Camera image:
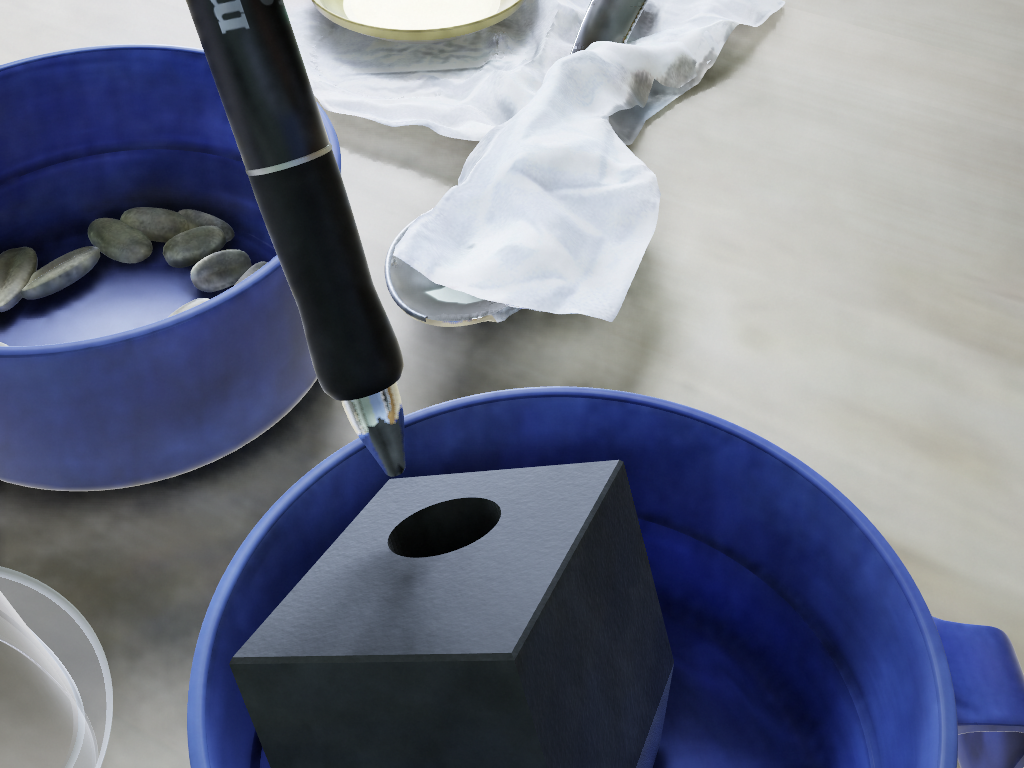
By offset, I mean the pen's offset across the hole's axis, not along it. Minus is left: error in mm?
-4.2 mm
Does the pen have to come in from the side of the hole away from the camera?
Yes
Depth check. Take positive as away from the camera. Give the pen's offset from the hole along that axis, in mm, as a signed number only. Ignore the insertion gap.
+1.4
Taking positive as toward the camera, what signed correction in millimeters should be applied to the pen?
+1.4 mm
